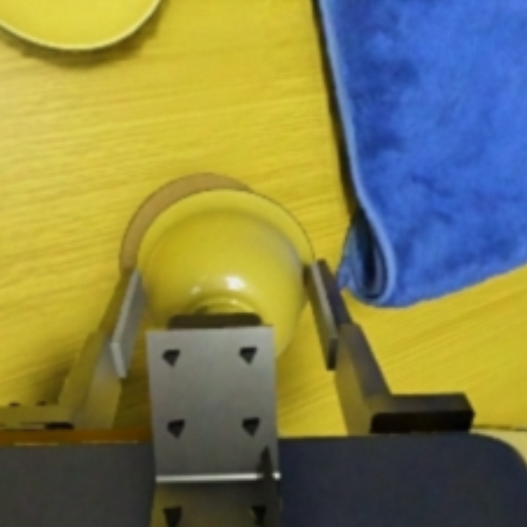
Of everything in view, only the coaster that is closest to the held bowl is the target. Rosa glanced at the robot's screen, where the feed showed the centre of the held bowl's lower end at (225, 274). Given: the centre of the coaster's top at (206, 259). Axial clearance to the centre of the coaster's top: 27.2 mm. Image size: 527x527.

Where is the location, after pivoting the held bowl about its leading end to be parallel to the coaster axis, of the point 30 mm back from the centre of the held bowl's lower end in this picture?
(252, 293)

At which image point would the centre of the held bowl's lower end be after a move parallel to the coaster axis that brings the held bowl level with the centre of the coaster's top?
(204, 260)

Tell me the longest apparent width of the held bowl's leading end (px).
179 px

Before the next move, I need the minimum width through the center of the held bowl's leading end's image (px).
161 px

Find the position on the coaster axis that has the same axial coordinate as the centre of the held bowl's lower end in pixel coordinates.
(226, 273)

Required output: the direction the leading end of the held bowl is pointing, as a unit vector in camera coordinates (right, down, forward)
[0.02, -0.40, 0.92]

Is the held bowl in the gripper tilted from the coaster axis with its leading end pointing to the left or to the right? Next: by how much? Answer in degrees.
right, 25 degrees

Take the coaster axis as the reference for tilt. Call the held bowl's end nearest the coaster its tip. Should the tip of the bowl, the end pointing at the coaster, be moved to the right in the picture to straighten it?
No

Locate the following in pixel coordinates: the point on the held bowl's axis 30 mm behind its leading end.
(224, 303)

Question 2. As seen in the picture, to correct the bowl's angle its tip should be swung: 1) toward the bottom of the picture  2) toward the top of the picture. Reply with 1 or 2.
1

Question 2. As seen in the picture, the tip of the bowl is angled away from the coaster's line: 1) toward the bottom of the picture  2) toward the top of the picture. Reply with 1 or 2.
2
